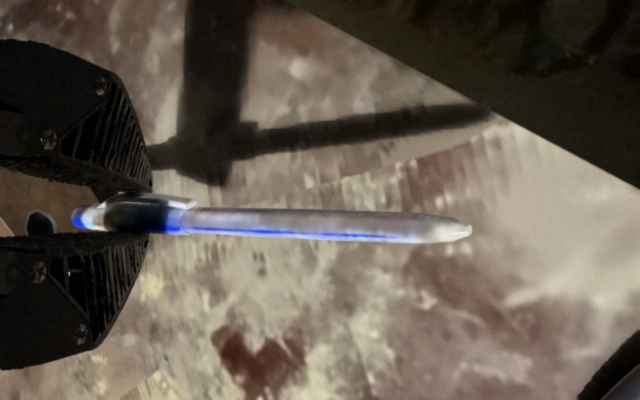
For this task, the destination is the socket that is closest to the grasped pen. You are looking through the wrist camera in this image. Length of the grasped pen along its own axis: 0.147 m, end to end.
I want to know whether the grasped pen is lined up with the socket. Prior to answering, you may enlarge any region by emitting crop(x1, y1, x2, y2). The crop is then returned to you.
crop(0, 100, 200, 300)
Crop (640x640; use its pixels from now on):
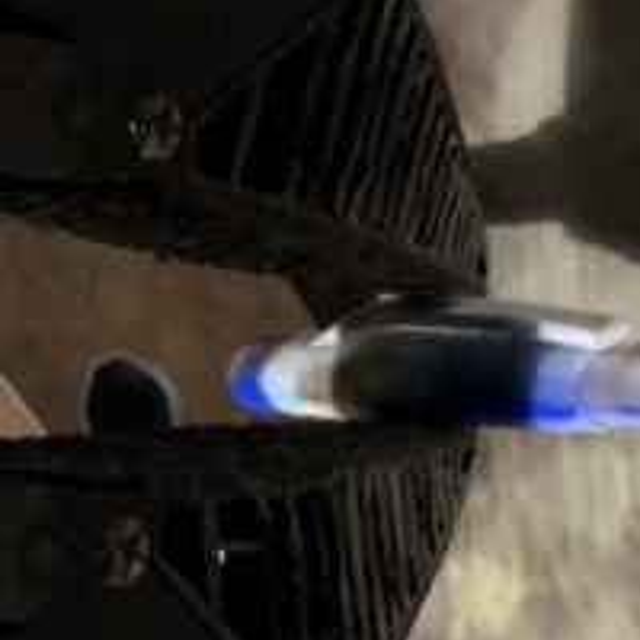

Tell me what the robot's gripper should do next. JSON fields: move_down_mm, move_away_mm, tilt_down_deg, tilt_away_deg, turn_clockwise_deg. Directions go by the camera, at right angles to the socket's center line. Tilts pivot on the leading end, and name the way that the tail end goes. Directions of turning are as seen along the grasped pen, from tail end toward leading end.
{"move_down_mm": -1.2, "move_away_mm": -2.6, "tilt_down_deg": -13, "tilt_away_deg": 11, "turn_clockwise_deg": 0}

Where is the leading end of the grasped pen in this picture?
(257, 370)

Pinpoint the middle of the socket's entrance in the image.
(131, 407)

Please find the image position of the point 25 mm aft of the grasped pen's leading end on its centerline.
(391, 376)

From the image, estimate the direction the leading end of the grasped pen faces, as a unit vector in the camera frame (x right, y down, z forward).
[-0.79, -0.01, 0.61]

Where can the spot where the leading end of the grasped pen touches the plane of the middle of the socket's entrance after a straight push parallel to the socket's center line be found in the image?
(155, 409)
